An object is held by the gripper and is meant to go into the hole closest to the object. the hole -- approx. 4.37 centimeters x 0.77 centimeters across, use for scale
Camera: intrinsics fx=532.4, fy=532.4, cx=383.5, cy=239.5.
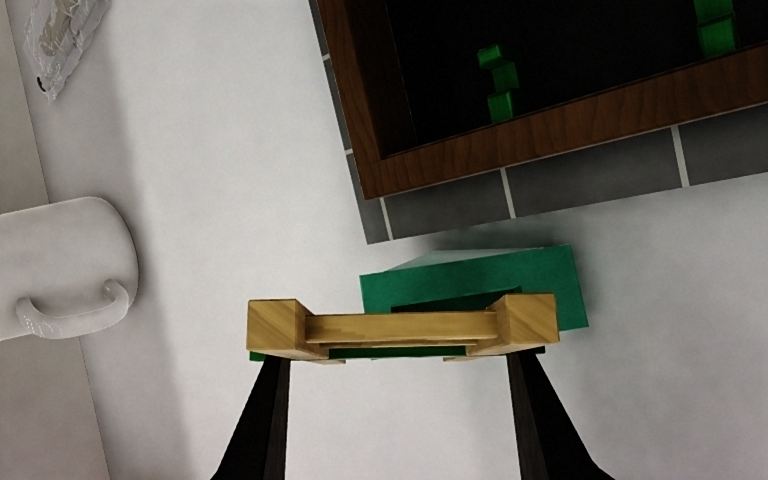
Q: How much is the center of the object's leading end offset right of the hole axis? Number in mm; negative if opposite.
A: -21.1

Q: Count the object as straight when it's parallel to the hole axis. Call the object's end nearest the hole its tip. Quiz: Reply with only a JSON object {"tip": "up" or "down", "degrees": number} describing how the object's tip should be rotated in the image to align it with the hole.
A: {"tip": "up", "degrees": 2.7}

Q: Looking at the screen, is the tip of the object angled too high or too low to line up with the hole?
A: Too low

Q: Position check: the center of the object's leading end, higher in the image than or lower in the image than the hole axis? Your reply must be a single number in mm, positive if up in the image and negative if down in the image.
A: -14.3

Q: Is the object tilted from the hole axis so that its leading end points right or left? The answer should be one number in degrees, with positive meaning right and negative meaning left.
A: -0.3

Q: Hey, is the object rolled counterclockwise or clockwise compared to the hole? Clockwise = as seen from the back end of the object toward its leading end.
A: clockwise

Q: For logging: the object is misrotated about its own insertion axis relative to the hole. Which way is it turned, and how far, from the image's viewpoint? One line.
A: clockwise 7.1 degrees

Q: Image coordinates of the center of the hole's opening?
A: (457, 306)

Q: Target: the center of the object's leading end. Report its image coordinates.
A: (394, 351)

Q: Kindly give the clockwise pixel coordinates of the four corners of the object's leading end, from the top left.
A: (322, 341), (464, 337), (466, 361), (322, 364)

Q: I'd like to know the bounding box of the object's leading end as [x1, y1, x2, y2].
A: [322, 337, 466, 364]

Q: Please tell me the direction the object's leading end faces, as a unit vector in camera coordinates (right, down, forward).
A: [0.01, 0.25, 0.97]

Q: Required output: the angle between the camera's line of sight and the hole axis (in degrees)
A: 8.5

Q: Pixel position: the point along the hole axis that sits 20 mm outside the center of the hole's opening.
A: (466, 300)

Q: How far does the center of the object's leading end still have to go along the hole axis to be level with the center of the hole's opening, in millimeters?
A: Hard to tell when looking along the axis: probably 0 to 15 mm. A look from the side would settle it.

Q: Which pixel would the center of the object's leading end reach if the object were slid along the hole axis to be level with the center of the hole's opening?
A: (393, 351)
